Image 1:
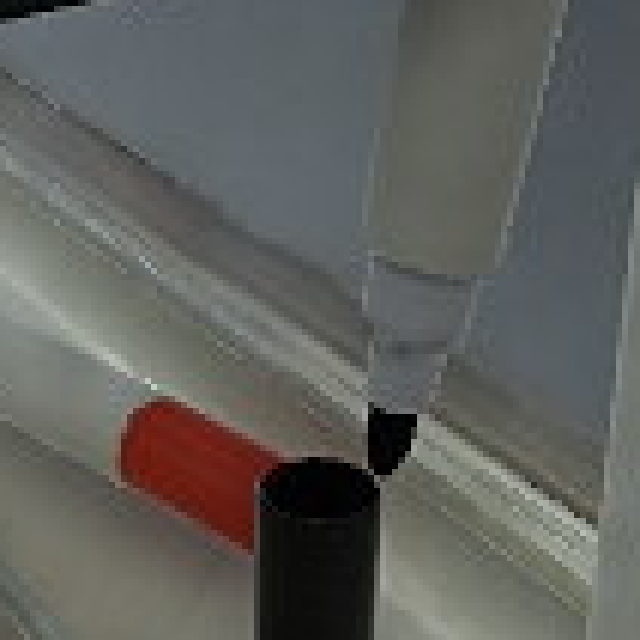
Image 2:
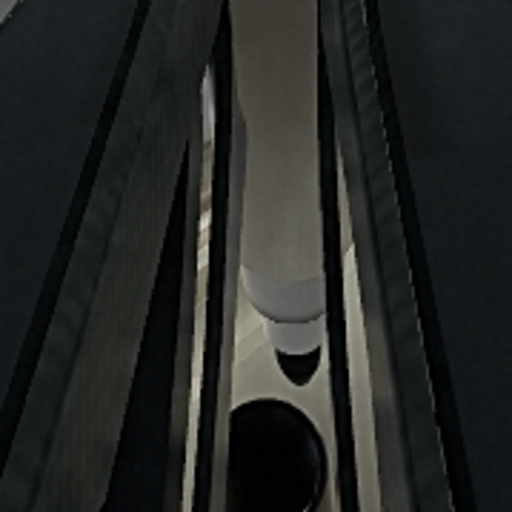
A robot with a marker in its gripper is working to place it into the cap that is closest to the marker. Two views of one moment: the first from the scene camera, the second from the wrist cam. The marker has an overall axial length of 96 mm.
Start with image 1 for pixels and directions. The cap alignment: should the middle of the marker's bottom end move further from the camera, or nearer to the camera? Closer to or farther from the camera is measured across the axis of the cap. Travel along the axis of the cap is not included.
further
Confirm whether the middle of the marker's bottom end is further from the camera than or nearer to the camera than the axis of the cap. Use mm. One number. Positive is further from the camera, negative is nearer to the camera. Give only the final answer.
-3.3
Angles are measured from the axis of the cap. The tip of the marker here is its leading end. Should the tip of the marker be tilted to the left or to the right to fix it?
The tip should be tilted to the right.
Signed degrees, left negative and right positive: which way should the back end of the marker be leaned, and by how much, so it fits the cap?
-10°
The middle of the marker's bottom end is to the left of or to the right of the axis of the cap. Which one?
right
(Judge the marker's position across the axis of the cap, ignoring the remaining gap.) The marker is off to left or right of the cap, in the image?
Right
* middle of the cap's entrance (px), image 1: (318, 488)
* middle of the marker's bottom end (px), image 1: (380, 475)
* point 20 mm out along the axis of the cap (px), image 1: (317, 264)
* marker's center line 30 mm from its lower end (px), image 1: (458, 117)
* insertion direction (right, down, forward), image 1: [-0.04, 0.85, 0.52]
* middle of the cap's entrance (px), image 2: (263, 466)
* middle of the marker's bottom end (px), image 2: (300, 378)
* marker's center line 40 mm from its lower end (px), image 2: (279, 35)
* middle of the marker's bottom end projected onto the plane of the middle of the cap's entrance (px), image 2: (301, 394)
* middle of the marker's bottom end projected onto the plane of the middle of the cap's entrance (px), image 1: (379, 510)
